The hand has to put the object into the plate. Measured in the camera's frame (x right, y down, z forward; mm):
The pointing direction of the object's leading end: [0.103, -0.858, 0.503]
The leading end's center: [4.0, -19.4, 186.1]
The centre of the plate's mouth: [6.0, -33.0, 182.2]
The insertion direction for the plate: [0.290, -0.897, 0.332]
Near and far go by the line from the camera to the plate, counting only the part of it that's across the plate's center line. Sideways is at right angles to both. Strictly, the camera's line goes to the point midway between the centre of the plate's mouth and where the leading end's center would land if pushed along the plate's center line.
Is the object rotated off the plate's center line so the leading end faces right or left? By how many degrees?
Left, 9°
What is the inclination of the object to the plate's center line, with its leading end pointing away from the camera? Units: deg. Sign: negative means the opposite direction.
11
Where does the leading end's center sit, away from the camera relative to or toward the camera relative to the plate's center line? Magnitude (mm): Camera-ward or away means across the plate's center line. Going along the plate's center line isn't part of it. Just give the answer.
Away, 8 mm
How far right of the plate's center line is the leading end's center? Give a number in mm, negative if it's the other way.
3
